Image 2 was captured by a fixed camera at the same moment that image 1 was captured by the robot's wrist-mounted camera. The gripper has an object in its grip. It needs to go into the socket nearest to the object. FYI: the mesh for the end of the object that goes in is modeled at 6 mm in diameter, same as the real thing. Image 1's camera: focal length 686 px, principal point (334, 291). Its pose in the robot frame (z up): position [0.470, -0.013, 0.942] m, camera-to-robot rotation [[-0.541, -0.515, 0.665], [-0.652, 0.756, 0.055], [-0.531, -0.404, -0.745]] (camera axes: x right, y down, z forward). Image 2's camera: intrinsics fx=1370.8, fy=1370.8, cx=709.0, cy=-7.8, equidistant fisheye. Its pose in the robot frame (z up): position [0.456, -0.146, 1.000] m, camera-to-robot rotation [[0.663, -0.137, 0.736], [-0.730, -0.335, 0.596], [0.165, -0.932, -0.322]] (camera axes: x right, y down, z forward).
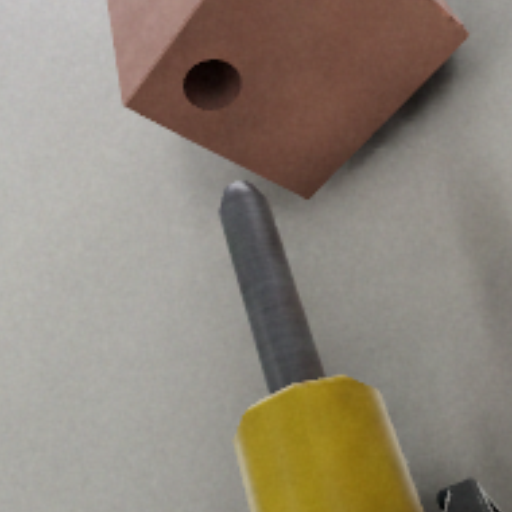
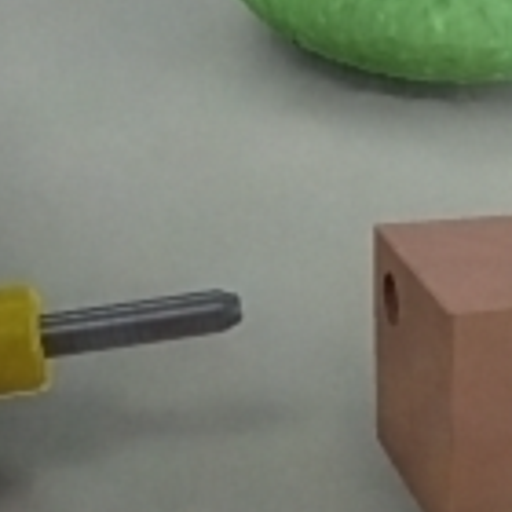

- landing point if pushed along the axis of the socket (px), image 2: (389, 296)
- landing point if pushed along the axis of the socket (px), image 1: (208, 87)
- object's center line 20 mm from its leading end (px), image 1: (282, 336)
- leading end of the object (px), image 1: (238, 189)
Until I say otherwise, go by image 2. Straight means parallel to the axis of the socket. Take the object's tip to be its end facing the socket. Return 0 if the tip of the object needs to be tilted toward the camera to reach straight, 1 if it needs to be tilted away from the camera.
1
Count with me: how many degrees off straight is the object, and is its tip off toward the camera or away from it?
7.6 degrees, toward the camera.
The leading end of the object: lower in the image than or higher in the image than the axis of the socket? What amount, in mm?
0.5 mm higher
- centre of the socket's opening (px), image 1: (212, 85)
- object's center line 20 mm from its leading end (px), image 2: (98, 329)
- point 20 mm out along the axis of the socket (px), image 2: (250, 310)
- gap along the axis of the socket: 21.2 mm
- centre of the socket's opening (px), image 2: (390, 299)
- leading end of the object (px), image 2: (241, 307)
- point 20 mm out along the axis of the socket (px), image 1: (240, 181)
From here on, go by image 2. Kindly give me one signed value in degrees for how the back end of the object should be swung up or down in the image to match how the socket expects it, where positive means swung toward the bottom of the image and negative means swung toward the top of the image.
-4.8°
